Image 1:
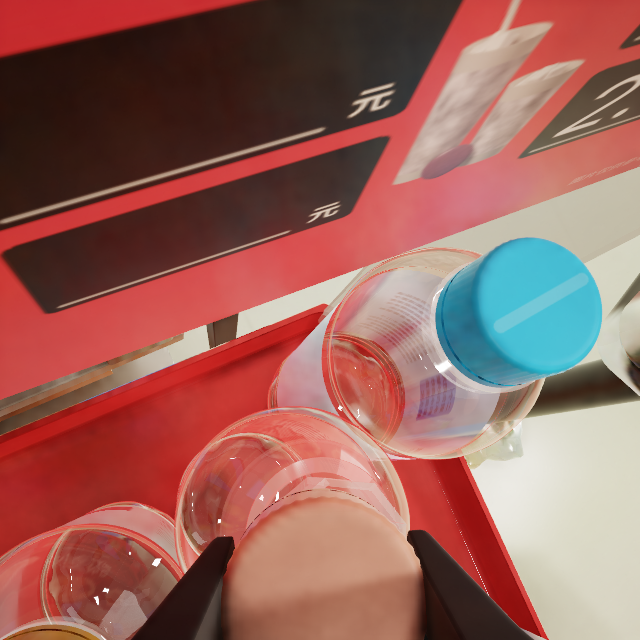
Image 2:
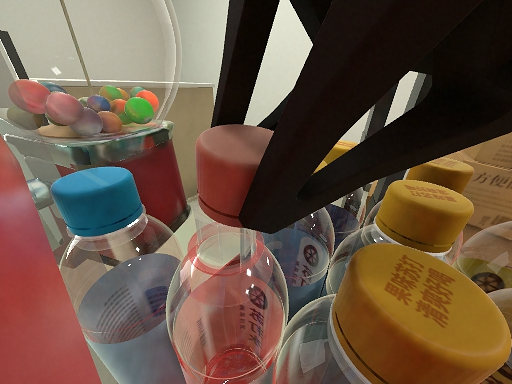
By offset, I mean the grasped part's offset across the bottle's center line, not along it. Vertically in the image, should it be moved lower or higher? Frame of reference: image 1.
Higher
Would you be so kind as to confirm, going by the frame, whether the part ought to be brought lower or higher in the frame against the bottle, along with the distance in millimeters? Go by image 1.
Higher, 4.7 mm
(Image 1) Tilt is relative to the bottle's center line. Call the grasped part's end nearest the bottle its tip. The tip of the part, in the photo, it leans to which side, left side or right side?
right
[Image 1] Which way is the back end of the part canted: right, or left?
It's canted left.
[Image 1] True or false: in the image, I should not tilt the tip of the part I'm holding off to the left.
False
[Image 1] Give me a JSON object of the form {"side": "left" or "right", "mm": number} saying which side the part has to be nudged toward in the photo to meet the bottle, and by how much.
{"side": "right", "mm": 5.6}
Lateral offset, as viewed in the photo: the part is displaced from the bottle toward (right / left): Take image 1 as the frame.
Left
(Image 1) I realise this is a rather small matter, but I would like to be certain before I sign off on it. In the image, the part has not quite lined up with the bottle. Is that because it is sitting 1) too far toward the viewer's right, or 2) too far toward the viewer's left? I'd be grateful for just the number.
2
